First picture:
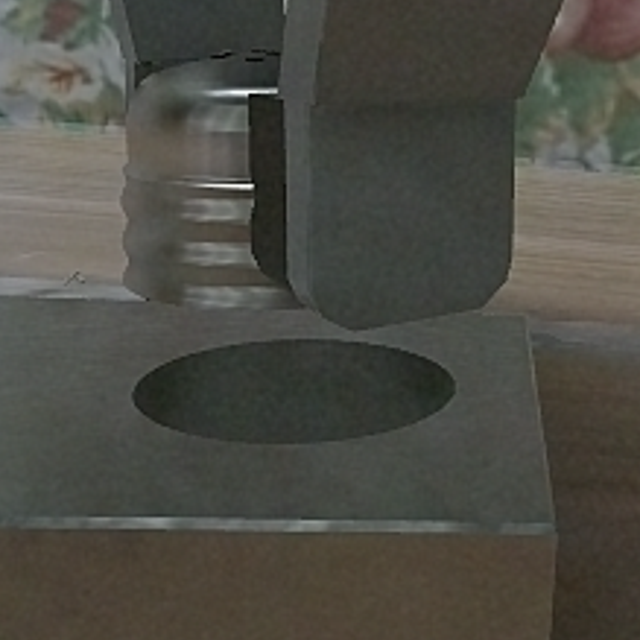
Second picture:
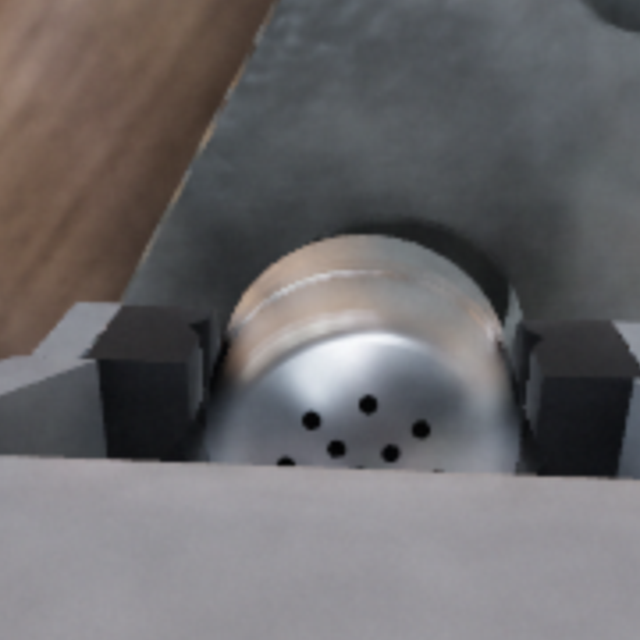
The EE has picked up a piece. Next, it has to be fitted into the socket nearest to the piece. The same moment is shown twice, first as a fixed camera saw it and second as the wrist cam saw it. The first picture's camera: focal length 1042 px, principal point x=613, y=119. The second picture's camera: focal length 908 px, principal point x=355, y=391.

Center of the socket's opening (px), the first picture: x=300, y=384
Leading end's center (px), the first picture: x=295, y=265
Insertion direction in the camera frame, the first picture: [-0.07, 0.99, 0.07]
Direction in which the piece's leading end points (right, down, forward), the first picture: [-0.02, 0.99, 0.10]
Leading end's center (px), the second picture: x=364, y=373
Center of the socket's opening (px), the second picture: x=391, y=340
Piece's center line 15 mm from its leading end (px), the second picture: x=362, y=436
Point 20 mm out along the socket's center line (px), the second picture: x=392, y=420
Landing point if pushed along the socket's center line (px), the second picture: x=366, y=321
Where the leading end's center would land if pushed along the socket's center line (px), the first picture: x=289, y=397
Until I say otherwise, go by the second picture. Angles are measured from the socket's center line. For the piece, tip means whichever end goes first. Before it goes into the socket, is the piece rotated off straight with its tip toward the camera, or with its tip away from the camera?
It's rotated with its tip away from the camera.
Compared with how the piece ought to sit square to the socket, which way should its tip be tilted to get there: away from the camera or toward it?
Toward it
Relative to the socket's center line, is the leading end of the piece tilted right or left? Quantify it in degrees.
1 deg left
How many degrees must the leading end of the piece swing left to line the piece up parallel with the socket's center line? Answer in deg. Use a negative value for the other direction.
-1
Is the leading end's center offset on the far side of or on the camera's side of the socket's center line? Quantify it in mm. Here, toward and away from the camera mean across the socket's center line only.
2.5 mm to the camera's side
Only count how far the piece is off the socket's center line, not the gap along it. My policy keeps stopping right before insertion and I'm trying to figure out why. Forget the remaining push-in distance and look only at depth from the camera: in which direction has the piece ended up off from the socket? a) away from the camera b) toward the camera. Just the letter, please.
b
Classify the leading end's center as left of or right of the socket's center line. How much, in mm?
3.3 mm left
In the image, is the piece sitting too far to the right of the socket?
No
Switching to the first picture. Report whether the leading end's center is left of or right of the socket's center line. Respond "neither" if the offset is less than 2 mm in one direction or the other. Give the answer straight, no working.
neither
